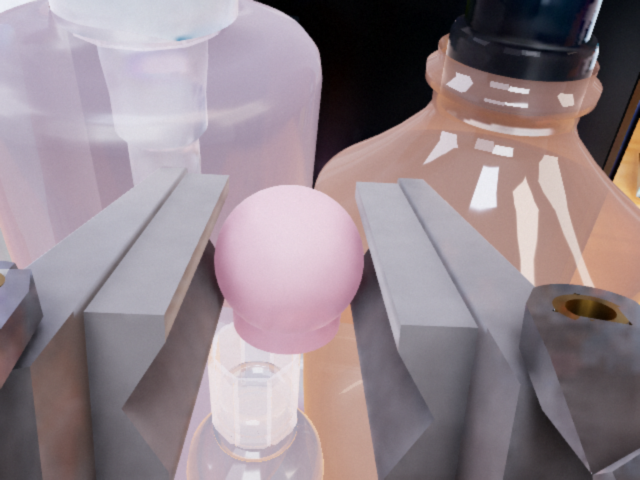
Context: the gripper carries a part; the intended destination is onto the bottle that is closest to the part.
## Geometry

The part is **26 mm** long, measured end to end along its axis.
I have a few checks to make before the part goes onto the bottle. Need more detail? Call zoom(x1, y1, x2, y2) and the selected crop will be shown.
zoom(100, 170, 400, 470)
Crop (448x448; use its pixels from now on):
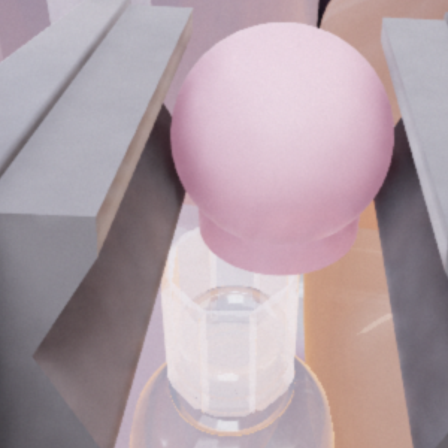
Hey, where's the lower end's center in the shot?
(278, 224)
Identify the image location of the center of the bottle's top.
(232, 265)
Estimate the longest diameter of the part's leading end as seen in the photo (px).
159
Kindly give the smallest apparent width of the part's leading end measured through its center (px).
99
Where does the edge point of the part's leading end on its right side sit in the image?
(357, 225)
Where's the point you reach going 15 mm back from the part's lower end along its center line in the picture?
(283, 118)
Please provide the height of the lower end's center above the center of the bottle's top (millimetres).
10.7
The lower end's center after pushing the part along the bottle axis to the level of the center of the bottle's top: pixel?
(276, 282)
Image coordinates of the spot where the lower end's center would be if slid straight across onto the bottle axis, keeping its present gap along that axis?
(231, 206)
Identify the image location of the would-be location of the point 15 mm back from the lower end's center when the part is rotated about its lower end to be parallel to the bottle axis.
(282, 129)
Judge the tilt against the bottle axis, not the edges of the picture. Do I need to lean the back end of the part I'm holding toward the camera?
Yes.
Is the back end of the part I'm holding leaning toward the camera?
No.
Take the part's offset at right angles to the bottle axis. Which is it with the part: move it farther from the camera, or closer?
Move it farther from the camera, 2.9 mm.
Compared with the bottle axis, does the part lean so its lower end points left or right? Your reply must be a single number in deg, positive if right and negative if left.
-1
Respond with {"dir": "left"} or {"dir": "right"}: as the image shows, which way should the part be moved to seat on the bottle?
{"dir": "left"}
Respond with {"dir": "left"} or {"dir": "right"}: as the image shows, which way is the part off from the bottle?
{"dir": "right"}
